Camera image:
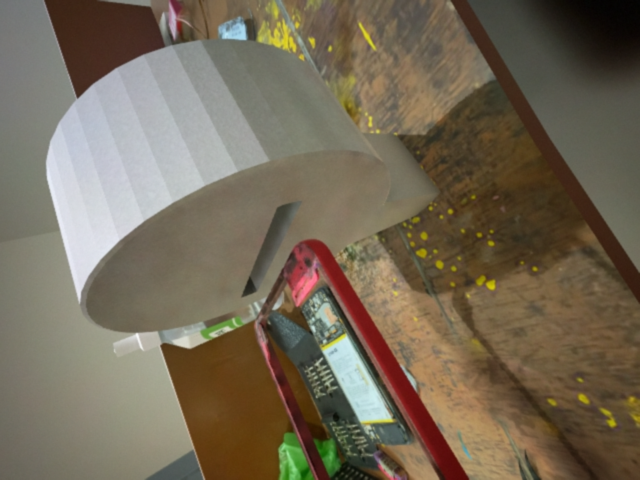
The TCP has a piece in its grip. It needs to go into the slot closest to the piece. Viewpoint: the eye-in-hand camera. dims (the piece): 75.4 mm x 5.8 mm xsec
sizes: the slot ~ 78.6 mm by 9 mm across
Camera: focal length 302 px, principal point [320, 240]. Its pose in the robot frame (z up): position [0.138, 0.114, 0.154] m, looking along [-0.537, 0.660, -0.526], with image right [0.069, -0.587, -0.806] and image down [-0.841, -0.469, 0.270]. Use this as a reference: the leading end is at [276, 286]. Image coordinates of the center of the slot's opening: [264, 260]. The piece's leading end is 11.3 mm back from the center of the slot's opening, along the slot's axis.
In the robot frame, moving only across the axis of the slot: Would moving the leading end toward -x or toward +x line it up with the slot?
+x
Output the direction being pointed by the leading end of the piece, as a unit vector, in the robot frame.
[0.39, 0.92, -0.06]
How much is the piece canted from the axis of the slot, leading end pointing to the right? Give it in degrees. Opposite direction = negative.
1
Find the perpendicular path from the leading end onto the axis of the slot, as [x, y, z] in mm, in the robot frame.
[2.7, -1.5, 0.9]
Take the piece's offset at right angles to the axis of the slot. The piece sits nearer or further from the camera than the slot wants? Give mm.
Further, 3.2 mm.
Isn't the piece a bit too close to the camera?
No
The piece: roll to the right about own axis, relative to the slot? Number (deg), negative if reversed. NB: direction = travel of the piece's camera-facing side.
5
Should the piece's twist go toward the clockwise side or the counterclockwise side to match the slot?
counterclockwise
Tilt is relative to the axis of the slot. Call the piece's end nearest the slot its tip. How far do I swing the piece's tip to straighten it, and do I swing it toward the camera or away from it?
7°, toward the camera
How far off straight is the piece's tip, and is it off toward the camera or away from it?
7°, away from the camera
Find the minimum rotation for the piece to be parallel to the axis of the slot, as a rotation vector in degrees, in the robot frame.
[3, -2, -6]
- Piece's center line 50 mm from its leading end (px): [337, 411]
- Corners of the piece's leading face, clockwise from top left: [296, 237], [311, 234], [263, 319], [252, 322]
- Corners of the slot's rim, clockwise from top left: [277, 205], [303, 199], [257, 291], [240, 298]
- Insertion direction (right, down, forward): [-0.48, -0.82, 0.31]
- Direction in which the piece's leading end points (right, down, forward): [-0.47, -0.77, 0.43]
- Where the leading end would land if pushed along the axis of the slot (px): [265, 263]
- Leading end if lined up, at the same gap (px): [276, 284]
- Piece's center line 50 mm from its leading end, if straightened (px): [337, 408]
